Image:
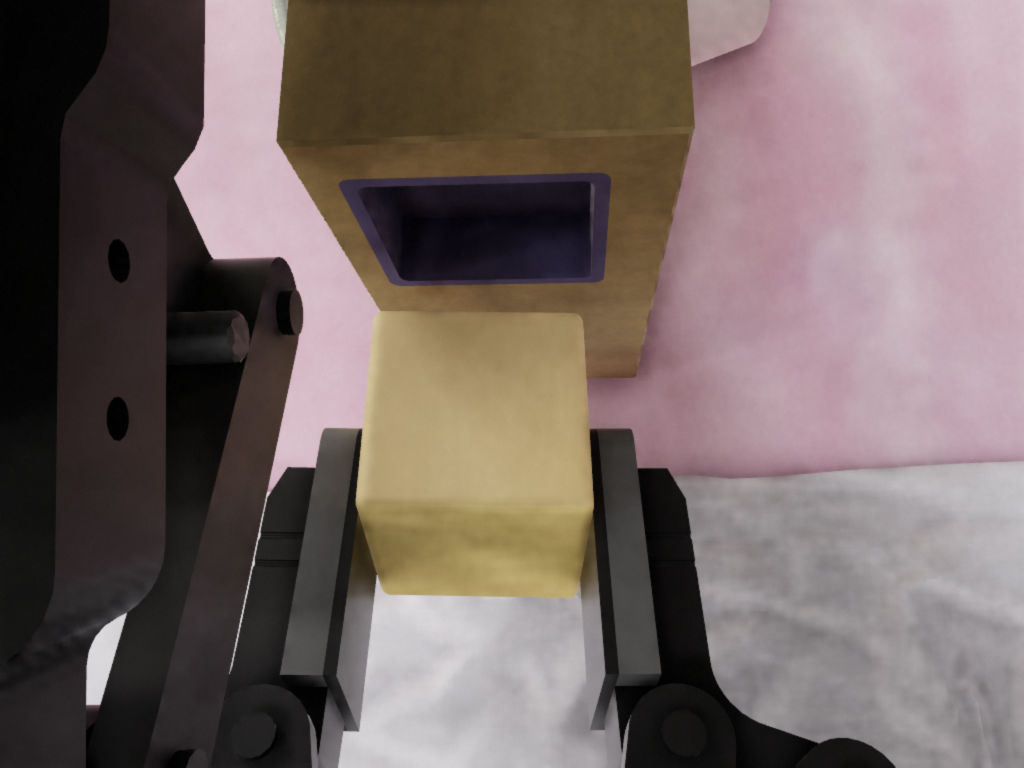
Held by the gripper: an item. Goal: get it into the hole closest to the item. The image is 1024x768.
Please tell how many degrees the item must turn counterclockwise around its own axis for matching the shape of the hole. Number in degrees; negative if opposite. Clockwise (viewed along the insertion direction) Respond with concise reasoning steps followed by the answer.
Across its leading end, its midline runs from (384, 368) to (576, 369)
Matched to the hole, that would run from (385, 373) to (576, 365)
So it's rolled about 5° clockwise
So: +5
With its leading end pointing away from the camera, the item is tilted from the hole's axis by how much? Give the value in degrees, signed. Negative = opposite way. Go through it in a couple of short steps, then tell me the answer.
If it were straight, the item would be seen about 73° from end-on
It's seen about 55° from end-on
Its tail end leans 73 - 55 = 18° towards the camera, so its leading end points away from the camera
So: +18
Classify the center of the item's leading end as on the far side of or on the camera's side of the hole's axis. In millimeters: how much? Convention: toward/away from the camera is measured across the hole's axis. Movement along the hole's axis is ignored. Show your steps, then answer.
Leading end at (480, 369), hole at (486, 237)
Gap along the axis ≈ 16.3 mm
Pushed straight in, it lands at (481, 277)
Its miss has a component of 39.4 px away from the camera
Scale that way ≈ 2.54 px/mm
Offset = 39.4 / 2.54 = 15.5 mm
So: far side, 15.5 mm
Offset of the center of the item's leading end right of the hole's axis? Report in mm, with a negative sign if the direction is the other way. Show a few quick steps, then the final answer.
Leading end at (480, 369), hole at (486, 237)
Gap along the axis ≈ 16.3 mm
Pushed straight in, it lands at (481, 277)
Its miss has a component of 4.2 px left
Scale that way ≈ 6.24 px/mm
Offset = 4.2 / 6.24 = 0.7 mm
So: -0.7
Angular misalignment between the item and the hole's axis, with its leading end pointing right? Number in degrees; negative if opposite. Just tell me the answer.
0
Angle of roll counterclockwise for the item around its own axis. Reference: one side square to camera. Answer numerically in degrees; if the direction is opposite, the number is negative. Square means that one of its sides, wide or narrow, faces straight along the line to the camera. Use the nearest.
+2
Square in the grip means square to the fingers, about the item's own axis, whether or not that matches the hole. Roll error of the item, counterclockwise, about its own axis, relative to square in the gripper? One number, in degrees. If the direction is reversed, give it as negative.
0
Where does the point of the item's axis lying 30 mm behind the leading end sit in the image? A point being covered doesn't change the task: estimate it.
(476, 539)
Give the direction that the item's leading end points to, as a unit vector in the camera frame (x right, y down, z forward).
[0.00, -0.83, 0.56]
